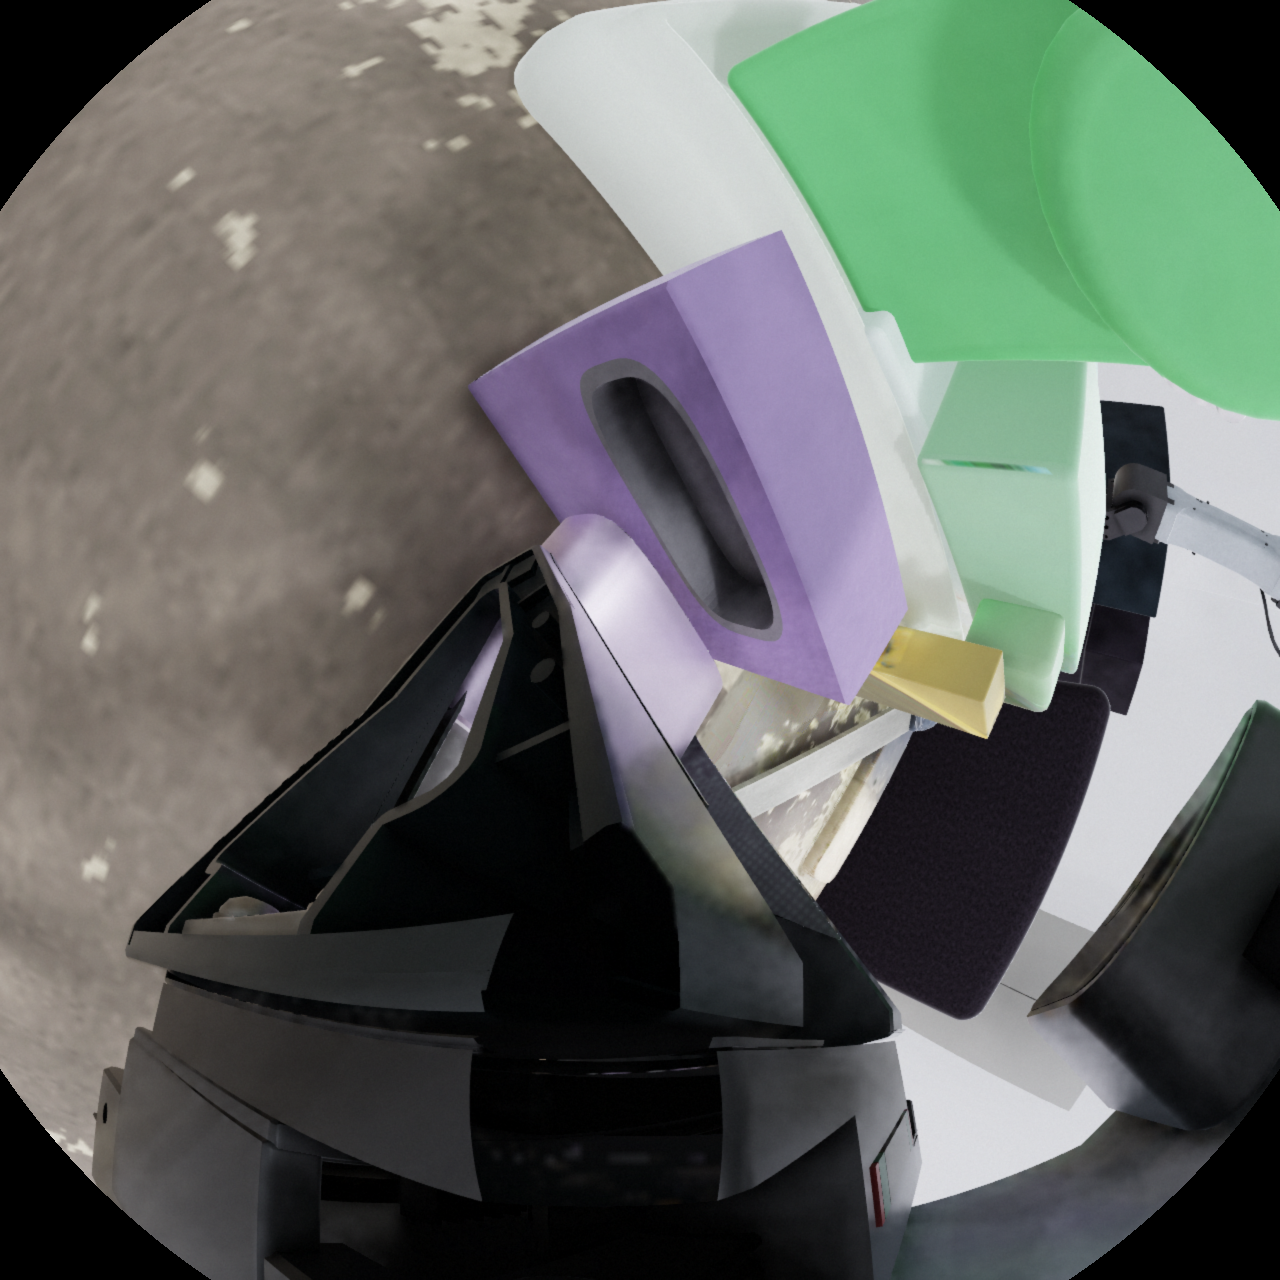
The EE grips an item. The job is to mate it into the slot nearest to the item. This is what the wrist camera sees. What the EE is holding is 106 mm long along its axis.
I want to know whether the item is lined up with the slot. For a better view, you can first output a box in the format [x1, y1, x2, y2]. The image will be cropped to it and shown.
[390, 160, 970, 740]
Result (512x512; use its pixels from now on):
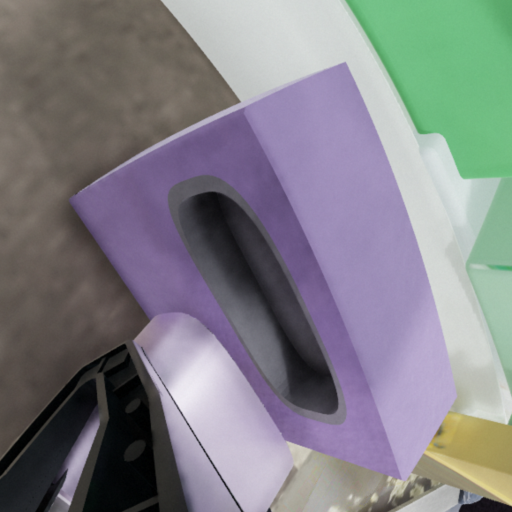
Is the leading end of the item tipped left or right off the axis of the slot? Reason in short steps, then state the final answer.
Leading end at (231, 394)
10 mm back along its center line: (209, 425)
If it were straight, that would be at (204, 423)
The difference has a component of 5.2 px right
At about 4.3 px/mm, that's 5.2 / 4.3 = 1.2 mm
Its back end leans asin(1.2 / 10) = 7° that way, so its leading end points left
=> left
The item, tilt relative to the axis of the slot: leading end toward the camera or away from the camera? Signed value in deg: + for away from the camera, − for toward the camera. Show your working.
If it were straight, the item would be seen about 68° from end-on
It's seen about 62° from end-on
Its back end leans 68 - 62 = 6° toward the camera, so its leading end points away from the camera
=> 6
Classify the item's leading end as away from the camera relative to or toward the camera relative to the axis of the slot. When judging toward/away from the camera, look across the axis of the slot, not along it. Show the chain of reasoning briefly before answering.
Leading end at (231, 394), slot at (263, 315)
Gap along the axis ≈ 8.9 mm
Pushed straight in, it lands at (254, 370)
Its miss has a component of 45.6 px away from the camera
Scale that way ≈ 2.1 px/mm
Offset = 45.6 / 2.1 = 21.7 mm
=> away
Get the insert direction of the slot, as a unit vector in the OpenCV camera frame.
[0.64, -0.70, 0.32]
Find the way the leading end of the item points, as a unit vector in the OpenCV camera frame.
[0.52, -0.75, 0.42]
